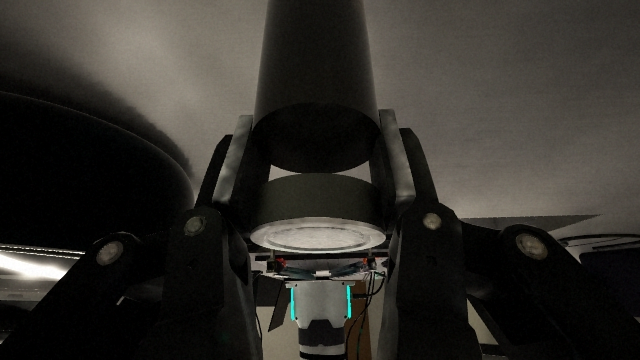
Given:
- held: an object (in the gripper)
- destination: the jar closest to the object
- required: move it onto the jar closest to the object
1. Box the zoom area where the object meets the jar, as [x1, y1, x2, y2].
[190, 10, 460, 280]
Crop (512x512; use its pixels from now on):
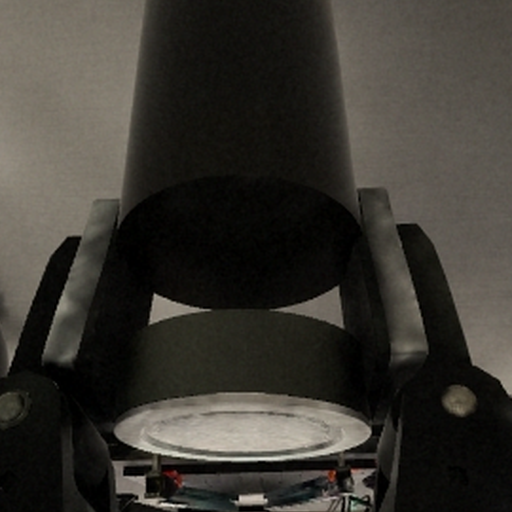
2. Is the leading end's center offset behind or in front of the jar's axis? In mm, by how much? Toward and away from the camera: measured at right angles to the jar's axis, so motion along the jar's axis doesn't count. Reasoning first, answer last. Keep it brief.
Leading end at [243, 363], jar at [240, 259]
Gap along the axis ≈ 14.8 mm
Pushed straight on, it lands at [242, 287]
Its miss has a component of 27.9 px away from the viewer
Scale that way ≈ 2.91 px/mm
Offset = 27.9 / 2.91 = 9.6 mm
Answer: Behind, 9.6 mm
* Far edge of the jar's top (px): [240, 312]
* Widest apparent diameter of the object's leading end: 242 px
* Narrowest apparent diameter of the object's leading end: 89 px
